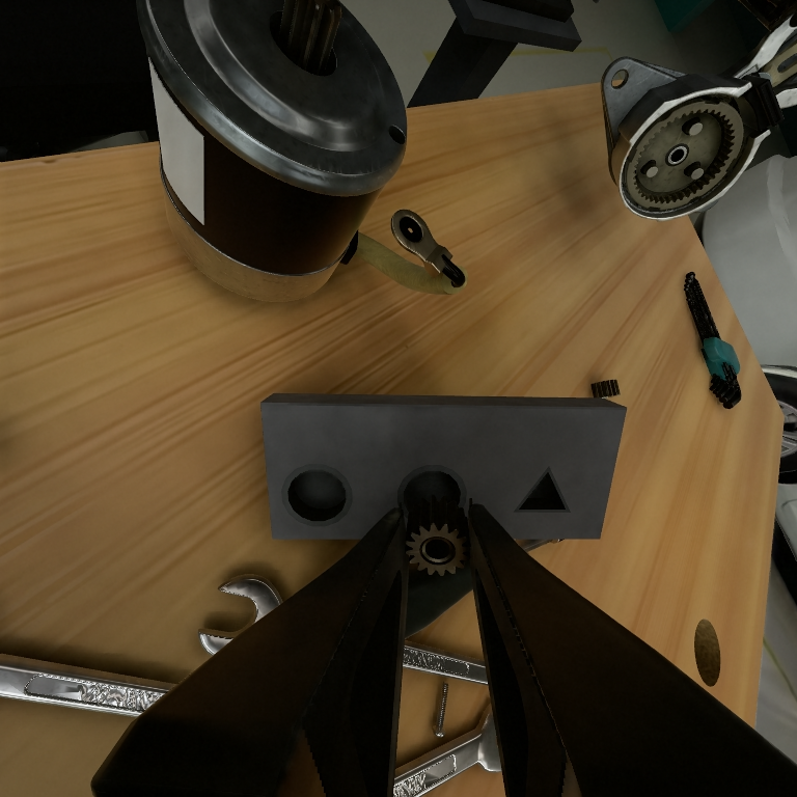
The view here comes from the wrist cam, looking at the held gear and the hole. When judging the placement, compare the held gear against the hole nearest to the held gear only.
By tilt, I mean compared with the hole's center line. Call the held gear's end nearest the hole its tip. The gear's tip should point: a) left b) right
a

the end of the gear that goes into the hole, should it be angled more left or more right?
left
